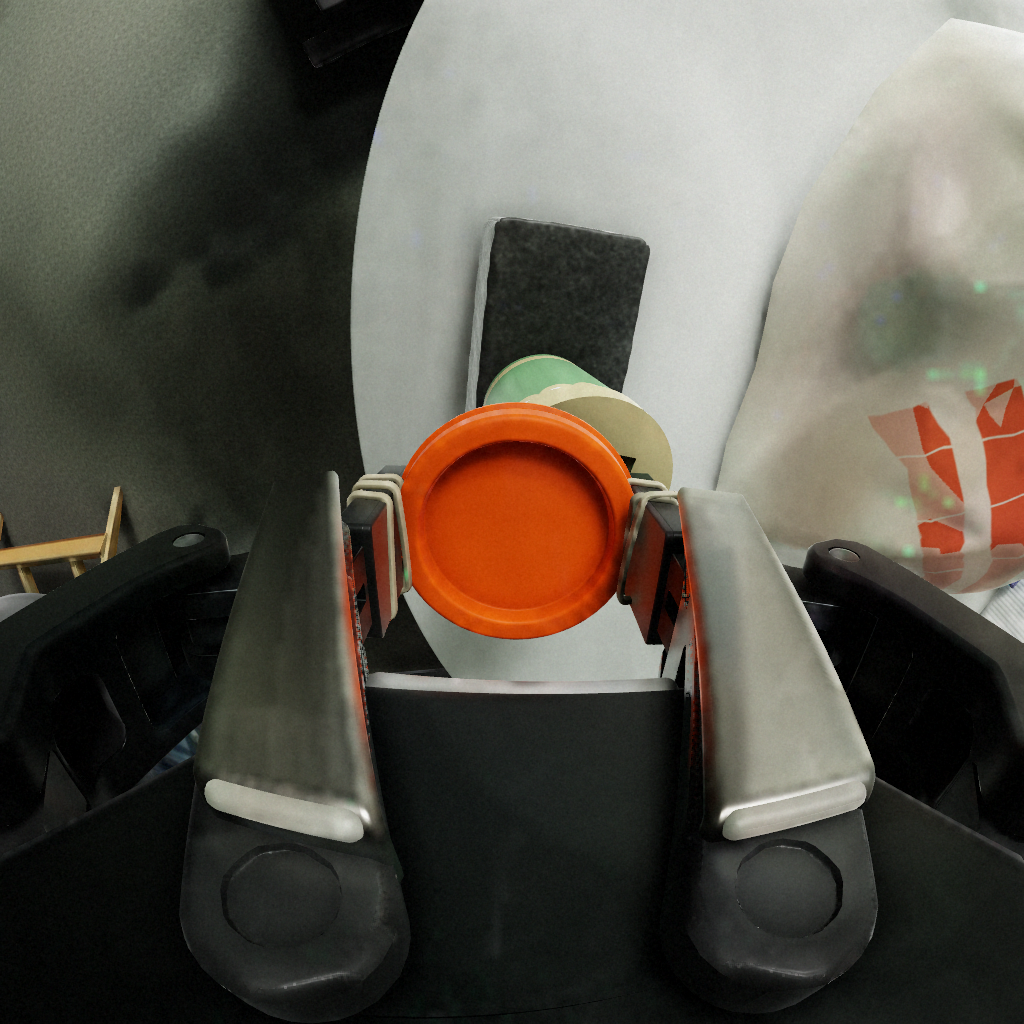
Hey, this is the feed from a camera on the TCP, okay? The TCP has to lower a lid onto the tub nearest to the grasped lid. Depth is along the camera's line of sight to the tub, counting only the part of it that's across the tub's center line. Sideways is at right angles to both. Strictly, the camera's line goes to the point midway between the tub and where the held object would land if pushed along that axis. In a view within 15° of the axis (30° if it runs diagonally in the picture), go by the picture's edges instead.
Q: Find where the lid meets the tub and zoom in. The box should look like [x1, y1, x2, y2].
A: [200, 220, 760, 780]
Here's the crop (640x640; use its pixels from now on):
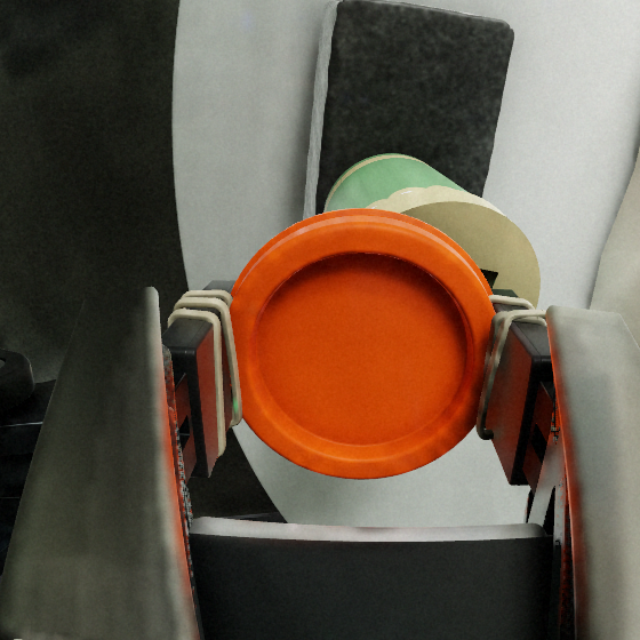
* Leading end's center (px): [361, 348]
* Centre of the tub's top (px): [439, 306]
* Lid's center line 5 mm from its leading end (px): [361, 359]
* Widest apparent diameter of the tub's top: 221 px
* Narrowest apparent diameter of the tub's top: 182 px
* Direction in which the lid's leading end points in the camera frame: [0.01, -0.36, 0.93]
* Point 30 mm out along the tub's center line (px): [487, 399]
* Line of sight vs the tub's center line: 36°
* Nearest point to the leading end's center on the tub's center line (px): [456, 340]
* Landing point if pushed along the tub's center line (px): [351, 313]
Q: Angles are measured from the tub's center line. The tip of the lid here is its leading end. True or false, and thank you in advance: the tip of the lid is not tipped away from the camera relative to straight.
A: False
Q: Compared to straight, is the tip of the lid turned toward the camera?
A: No
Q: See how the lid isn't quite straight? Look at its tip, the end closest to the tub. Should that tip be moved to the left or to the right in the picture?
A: Left
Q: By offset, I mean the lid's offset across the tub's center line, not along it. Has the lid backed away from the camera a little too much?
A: No
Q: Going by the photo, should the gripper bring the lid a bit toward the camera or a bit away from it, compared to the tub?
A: A bit away from the camera, 6.7 mm.
